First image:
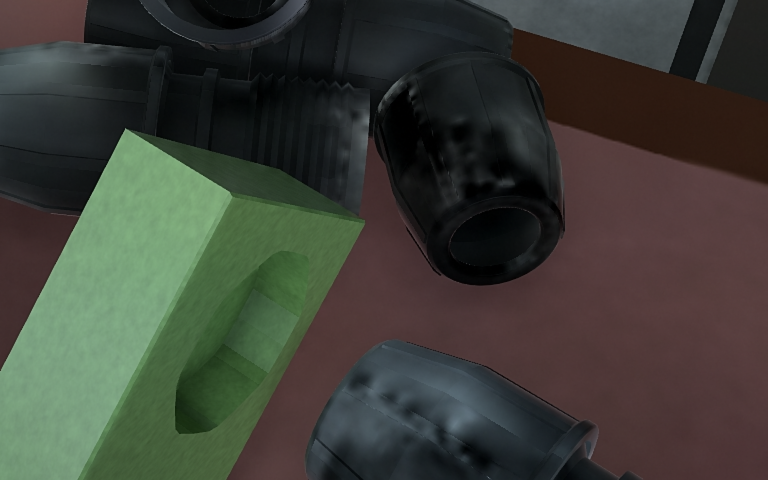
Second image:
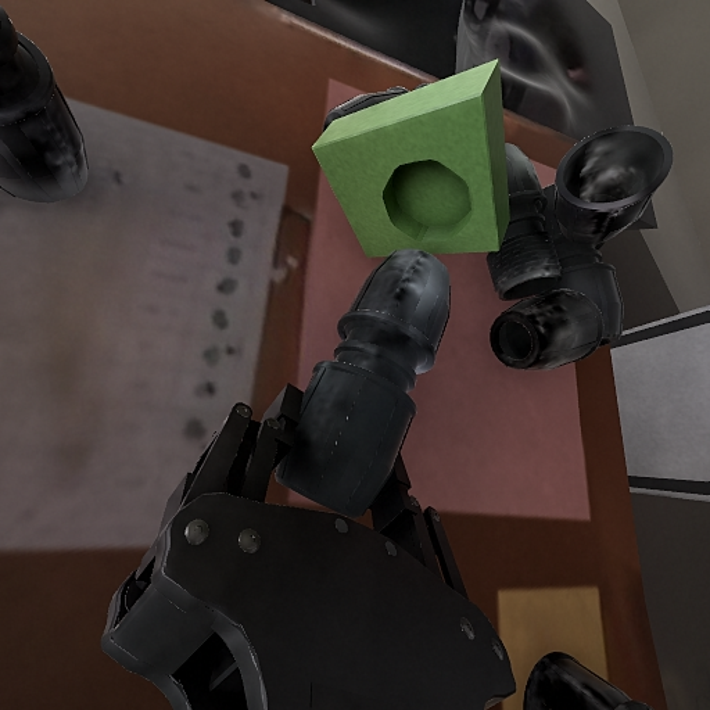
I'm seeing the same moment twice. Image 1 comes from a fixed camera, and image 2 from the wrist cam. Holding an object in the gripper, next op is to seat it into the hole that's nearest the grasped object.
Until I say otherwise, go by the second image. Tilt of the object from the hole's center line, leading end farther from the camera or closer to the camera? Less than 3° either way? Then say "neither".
neither

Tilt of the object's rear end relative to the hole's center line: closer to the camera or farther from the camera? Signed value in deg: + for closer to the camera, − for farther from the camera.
0

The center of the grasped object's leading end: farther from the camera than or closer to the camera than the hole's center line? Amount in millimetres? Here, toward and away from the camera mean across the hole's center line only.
23.4 mm farther

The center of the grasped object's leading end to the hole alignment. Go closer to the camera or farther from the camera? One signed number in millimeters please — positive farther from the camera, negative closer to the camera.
-23.4

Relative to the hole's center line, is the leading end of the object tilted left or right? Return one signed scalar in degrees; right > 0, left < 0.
0

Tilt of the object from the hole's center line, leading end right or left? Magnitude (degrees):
0°

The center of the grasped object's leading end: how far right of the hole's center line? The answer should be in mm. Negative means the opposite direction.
+10.3

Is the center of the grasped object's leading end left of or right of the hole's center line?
Right
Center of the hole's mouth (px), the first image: x=244, y=343
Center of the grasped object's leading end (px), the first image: x=350, y=407
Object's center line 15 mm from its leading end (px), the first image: x=409, y=445
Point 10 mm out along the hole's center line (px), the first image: x=284, y=369
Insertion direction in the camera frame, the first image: [-0.81, -0.49, 0.32]
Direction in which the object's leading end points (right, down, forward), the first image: [-0.82, -0.48, 0.32]
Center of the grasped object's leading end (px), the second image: x=416, y=273
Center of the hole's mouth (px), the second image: x=425, y=206
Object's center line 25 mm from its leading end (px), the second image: x=399, y=311
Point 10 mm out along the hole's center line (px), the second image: x=418, y=220
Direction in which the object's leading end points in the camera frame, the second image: [0.40, -0.83, 0.39]
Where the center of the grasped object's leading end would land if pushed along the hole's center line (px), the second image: x=427, y=249
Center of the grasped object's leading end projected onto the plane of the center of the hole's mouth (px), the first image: x=283, y=363
